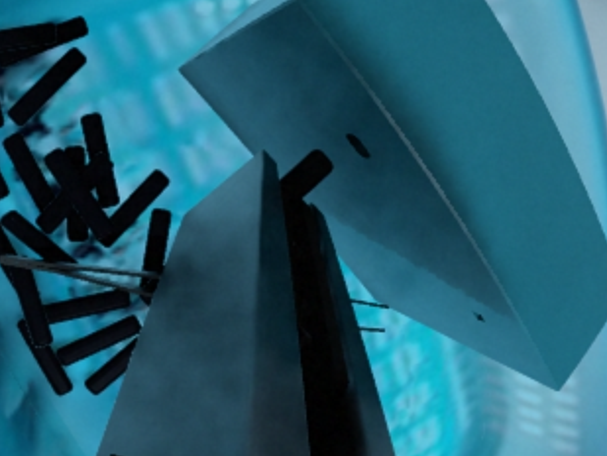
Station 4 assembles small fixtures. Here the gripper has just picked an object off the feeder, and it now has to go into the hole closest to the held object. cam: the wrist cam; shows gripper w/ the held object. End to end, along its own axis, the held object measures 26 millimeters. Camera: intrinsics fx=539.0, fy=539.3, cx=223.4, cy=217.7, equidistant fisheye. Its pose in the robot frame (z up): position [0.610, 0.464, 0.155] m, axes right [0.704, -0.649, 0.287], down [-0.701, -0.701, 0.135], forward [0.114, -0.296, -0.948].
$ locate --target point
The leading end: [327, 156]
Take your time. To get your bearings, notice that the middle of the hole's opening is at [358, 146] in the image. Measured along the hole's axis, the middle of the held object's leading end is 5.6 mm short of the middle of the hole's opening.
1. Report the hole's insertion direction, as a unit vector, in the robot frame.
[1.00, 0.00, 0.00]

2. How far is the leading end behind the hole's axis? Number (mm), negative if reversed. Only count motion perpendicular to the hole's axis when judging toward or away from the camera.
0.3

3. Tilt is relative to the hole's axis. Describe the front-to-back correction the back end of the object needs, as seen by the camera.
Leaning toward the camera

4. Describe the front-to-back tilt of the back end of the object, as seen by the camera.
Leaning away from the camera

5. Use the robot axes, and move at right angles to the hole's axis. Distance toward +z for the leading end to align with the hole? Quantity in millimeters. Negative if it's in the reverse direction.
1.3

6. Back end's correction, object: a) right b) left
a

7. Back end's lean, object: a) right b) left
b

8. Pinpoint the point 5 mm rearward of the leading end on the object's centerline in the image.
[306, 174]

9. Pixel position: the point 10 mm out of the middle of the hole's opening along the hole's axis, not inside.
[322, 183]

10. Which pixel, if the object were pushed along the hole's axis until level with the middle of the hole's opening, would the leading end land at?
[347, 135]

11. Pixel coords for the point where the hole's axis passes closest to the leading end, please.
[338, 166]

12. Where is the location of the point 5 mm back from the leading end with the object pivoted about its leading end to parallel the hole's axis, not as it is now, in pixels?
[308, 175]

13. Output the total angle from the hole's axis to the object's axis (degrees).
15 degrees
